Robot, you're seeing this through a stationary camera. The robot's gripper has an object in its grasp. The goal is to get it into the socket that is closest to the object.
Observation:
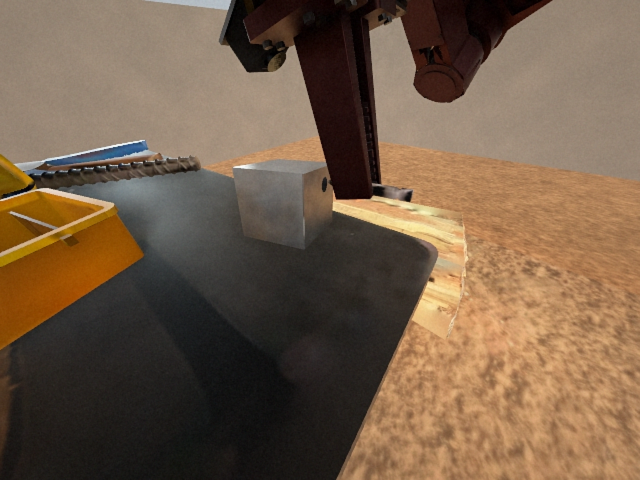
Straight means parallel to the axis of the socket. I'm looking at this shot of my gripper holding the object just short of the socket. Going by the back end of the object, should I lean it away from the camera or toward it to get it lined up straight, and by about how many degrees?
Away from the camera, 7°
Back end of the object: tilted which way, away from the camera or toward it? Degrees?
Toward the camera, 7°
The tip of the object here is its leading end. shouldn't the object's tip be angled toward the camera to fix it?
yes
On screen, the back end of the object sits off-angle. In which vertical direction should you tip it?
Up
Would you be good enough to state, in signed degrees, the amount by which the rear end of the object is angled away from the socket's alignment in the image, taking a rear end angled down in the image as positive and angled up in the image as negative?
+4°
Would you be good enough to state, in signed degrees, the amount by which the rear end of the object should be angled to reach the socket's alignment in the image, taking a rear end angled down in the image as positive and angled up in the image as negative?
-4°
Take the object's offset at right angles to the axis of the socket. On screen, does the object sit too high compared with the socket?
Yes
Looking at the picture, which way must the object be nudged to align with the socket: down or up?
Down
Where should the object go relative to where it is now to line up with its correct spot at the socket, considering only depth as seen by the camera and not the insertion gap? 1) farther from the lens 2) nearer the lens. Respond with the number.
1
